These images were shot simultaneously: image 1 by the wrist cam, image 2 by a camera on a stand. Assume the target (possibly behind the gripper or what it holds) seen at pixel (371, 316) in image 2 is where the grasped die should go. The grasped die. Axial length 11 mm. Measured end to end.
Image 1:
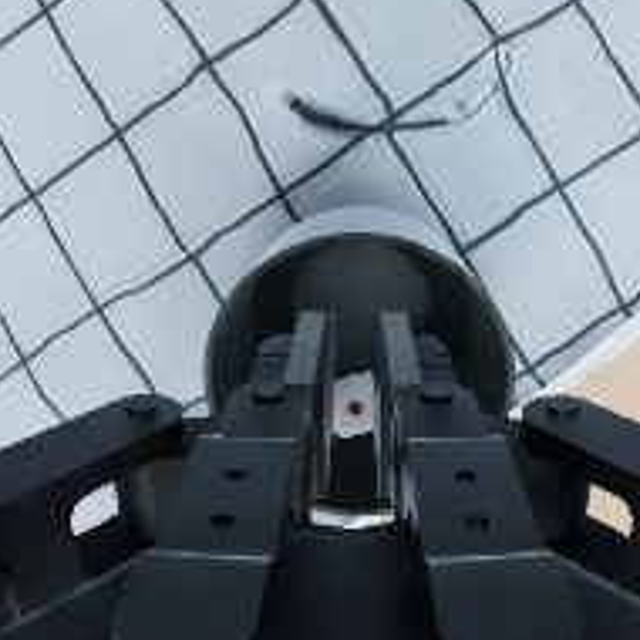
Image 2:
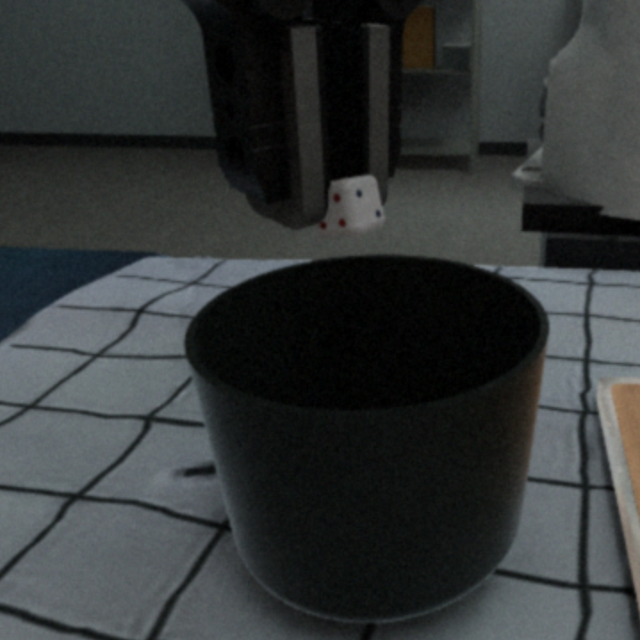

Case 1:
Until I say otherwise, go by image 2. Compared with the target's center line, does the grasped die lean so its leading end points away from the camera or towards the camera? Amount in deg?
Towards, 12°

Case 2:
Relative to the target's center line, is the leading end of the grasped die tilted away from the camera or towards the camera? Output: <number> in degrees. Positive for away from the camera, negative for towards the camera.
-12

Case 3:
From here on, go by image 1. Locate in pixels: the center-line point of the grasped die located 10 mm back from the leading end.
(355, 407)

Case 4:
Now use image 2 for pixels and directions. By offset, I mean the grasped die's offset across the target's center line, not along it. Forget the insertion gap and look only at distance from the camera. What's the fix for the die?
Move it toward the camera.

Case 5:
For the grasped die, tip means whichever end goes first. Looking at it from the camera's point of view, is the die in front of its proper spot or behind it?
behind

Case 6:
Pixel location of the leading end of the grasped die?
(352, 234)

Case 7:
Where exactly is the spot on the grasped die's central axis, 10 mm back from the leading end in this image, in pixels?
(342, 185)

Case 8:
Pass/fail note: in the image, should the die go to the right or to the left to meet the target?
To the right

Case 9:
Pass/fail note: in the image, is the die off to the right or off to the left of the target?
Off to the left

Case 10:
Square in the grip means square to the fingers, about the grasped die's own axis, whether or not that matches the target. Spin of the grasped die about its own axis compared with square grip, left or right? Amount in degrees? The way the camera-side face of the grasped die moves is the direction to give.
Right, 17°

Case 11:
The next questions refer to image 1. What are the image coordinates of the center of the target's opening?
(358, 385)

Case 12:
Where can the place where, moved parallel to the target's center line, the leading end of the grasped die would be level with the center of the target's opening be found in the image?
(357, 369)

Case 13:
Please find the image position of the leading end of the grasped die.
(356, 399)

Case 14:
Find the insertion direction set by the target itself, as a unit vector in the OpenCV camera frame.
[0.00, -0.13, 0.99]

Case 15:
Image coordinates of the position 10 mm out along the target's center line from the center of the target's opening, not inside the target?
(358, 403)

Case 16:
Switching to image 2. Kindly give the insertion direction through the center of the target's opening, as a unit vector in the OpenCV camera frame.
[-0.01, 0.91, 0.42]

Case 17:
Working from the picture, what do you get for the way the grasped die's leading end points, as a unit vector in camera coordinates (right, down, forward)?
[0.18, 0.96, 0.24]

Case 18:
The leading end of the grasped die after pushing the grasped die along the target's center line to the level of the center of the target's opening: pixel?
(357, 310)

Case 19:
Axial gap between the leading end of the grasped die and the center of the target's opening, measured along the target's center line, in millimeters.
18 mm
